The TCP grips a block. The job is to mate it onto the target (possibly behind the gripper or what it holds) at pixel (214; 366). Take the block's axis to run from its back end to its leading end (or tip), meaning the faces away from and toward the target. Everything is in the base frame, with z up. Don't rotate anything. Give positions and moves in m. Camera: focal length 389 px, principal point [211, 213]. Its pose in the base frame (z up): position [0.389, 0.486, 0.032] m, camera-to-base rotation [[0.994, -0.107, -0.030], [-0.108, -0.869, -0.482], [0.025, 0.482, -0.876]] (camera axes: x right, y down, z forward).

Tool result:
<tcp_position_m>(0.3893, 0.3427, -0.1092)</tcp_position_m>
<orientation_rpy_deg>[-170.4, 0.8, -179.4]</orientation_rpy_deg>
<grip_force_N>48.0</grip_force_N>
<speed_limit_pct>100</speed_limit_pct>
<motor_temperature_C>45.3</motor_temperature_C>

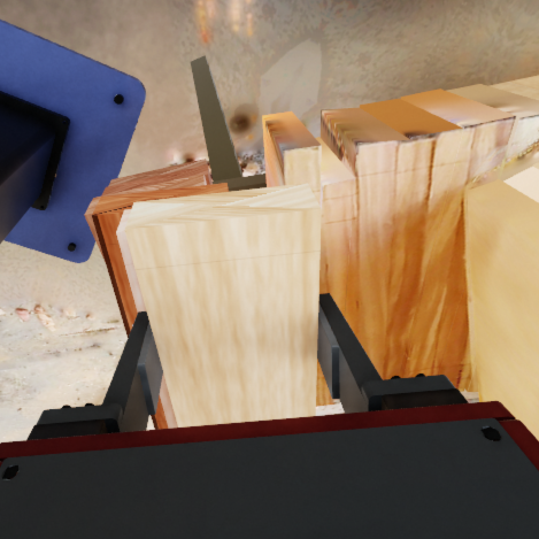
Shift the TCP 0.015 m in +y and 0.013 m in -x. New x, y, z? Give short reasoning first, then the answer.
Now at (0.3893, 0.3427, -0.1092)
Move by (-0.0130, 0.0150, 0.0000)
x: 0.3893 - 0.0130 = 0.3763
y: 0.3427 + 0.0150 = 0.3577
z: -0.1092 + 0.0000 = -0.1092
Final answer: (0.3763, 0.3577, -0.1092)
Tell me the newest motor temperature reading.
45.3 C
